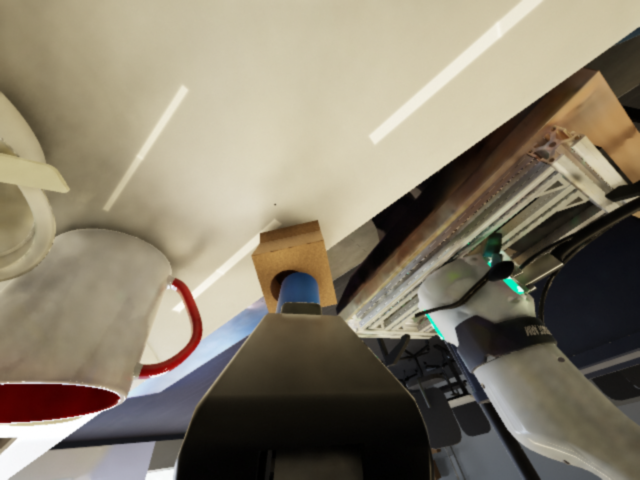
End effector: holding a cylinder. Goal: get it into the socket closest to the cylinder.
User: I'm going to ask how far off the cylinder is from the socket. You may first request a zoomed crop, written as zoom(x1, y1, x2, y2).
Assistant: zoom(240, 220, 350, 330)
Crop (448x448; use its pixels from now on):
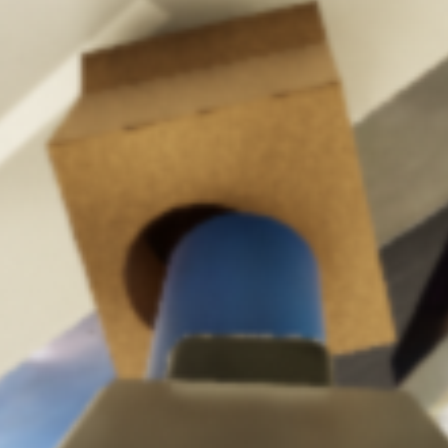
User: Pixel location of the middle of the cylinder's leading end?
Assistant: (244, 280)
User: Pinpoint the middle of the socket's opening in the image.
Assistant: (204, 277)
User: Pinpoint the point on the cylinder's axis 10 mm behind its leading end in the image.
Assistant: (242, 308)
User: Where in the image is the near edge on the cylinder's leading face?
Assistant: (250, 211)
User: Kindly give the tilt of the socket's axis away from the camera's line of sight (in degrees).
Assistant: 27
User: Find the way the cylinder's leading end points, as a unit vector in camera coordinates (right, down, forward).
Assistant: [-0.05, -0.32, 0.95]
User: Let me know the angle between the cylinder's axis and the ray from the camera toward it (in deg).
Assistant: 31
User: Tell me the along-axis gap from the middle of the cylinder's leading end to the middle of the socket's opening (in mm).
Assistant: 1
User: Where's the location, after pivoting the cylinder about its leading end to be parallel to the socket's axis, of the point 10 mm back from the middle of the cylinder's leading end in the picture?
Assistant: (243, 305)
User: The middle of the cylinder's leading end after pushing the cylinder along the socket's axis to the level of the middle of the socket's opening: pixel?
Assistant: (244, 278)
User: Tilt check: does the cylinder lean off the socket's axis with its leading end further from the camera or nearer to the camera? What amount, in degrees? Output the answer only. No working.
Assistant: 4° nearer
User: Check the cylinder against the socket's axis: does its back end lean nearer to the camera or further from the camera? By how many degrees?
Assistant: 4° further
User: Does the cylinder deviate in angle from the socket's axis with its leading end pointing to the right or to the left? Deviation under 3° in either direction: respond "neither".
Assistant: neither
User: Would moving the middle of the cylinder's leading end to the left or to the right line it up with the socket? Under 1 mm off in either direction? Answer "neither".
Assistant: Left
